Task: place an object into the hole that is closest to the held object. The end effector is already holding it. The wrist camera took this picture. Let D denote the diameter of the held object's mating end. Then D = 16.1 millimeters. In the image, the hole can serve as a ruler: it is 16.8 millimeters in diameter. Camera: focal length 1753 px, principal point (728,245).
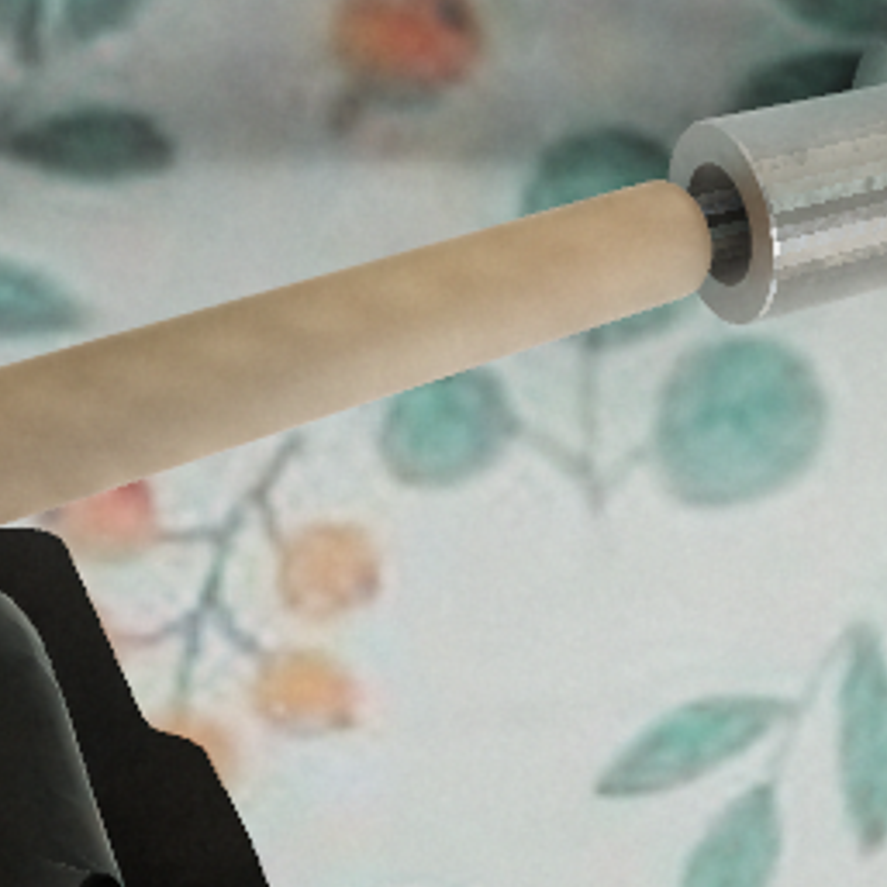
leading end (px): (692,231)
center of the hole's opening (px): (718,224)
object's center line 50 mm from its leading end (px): (357,334)
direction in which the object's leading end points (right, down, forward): [0.78, -0.25, 0.57]
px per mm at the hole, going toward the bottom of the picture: 7.5
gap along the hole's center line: 2.1 mm
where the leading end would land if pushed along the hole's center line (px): (705,228)
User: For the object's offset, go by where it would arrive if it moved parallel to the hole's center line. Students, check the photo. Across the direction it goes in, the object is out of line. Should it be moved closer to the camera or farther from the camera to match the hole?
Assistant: Closer
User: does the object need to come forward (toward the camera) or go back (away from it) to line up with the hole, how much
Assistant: forward, 3.9 mm
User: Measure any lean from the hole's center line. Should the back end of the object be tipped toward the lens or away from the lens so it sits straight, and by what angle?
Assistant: Away from the lens, 6°
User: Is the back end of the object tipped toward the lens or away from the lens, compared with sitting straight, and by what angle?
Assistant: Toward the lens, 6°
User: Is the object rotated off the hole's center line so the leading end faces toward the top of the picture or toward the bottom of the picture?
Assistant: up
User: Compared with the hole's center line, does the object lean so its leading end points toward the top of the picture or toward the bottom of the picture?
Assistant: up
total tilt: 7 degrees
